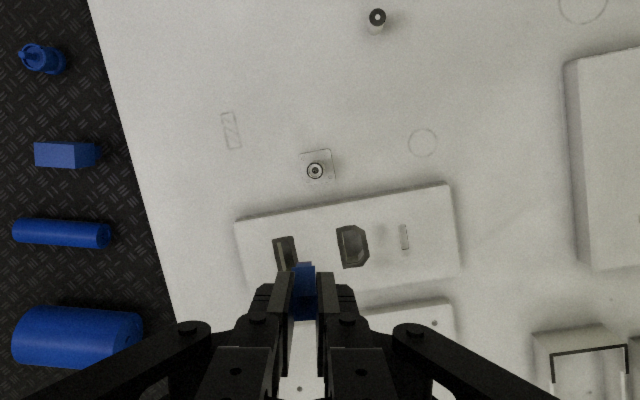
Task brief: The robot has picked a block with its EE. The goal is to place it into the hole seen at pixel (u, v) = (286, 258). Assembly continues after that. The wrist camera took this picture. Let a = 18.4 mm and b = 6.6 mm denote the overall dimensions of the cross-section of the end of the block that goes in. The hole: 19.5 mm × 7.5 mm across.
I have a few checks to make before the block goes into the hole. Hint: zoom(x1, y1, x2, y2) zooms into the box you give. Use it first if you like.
zoom(240, 170, 380, 310)
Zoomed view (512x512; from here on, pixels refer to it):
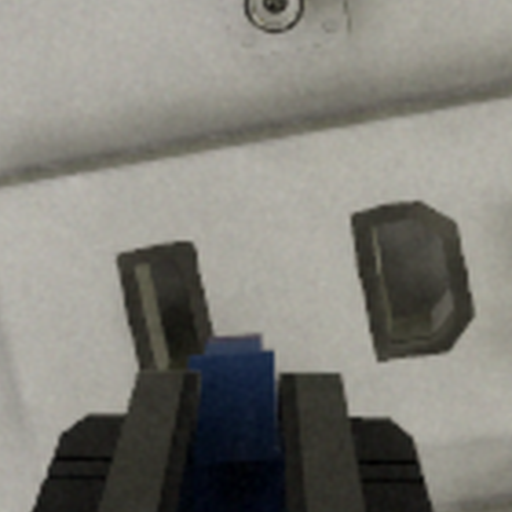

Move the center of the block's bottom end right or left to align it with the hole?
Left

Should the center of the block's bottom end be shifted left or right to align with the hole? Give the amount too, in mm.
Left, 12.6 mm

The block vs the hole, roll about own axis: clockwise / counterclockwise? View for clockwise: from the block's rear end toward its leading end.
Clockwise

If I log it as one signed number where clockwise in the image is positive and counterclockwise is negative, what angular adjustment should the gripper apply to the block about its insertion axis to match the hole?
-6°

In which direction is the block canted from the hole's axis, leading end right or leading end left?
Left

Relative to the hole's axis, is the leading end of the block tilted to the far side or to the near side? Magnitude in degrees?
Far side, 2 degrees

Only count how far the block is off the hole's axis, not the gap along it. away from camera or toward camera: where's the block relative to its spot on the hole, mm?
toward camera, 8.8 mm

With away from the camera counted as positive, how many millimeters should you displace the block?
8.8 mm

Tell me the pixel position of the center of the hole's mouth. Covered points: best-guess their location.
(170, 323)

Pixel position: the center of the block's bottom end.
(240, 408)

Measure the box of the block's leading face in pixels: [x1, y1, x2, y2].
[206, 333, 274, 482]

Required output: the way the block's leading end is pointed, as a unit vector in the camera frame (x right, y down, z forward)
[-0.02, -0.17, 0.98]

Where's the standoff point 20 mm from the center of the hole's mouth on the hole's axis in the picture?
(148, 372)

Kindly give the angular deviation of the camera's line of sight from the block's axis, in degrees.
22 degrees

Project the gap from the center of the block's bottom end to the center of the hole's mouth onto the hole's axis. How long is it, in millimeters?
41.7 mm

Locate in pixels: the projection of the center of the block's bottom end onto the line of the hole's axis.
(120, 439)

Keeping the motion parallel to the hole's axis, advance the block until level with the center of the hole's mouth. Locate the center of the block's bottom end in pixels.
(267, 297)

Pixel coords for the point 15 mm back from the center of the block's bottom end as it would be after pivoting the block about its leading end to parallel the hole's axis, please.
(227, 462)
